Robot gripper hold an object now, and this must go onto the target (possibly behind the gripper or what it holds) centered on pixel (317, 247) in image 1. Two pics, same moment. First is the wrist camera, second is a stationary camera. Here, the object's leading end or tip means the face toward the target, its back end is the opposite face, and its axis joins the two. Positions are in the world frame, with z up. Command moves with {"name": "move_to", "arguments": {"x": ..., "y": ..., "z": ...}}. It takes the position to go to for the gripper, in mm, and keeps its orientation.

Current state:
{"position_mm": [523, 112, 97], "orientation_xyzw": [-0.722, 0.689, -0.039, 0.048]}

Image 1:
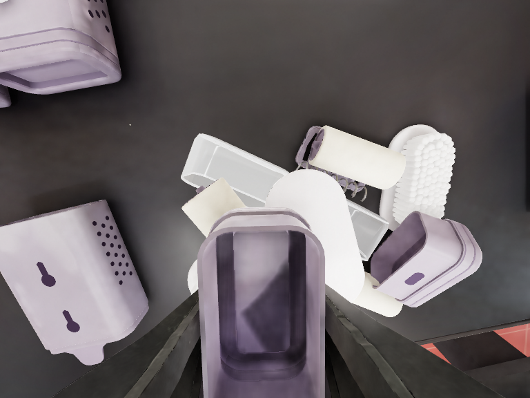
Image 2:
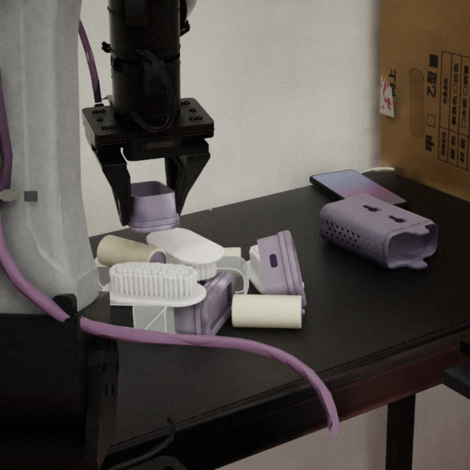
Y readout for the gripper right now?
112 mm
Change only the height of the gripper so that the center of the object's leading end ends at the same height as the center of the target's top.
{"name": "move_to", "arguments": {"x": 523, "y": 112, "z": 70}}
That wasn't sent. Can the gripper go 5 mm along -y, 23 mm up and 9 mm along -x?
{"name": "move_to", "arguments": {"x": 514, "y": 107, "z": 120}}
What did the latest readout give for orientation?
[-0.722, 0.689, -0.039, 0.048]
